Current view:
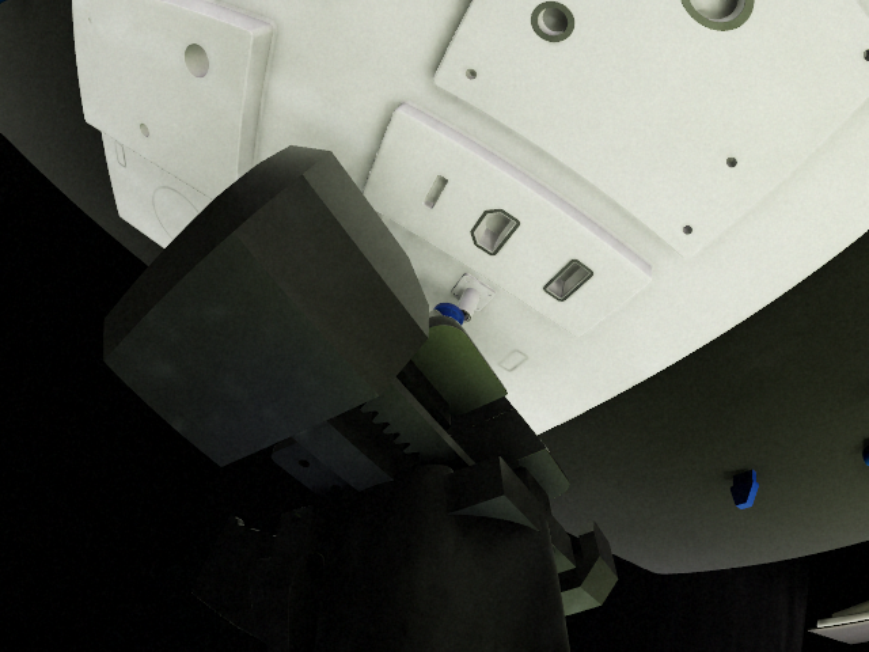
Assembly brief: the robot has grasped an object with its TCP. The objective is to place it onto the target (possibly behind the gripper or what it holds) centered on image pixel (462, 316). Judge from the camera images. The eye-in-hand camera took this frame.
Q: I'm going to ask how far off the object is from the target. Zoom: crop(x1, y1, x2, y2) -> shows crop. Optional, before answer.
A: crop(380, 200, 520, 340)
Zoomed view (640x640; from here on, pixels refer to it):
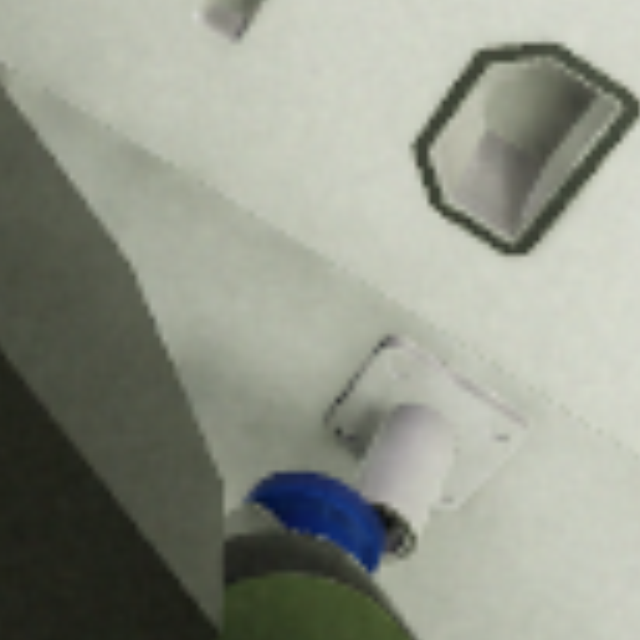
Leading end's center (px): (316, 524)
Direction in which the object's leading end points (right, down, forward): [0.32, -0.68, 0.66]
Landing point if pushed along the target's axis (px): (335, 483)
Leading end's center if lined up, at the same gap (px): (355, 574)
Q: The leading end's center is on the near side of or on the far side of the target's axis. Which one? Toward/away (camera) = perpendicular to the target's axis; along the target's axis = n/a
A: Near side
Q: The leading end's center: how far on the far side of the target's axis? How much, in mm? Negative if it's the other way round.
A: -5
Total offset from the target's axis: 7 mm
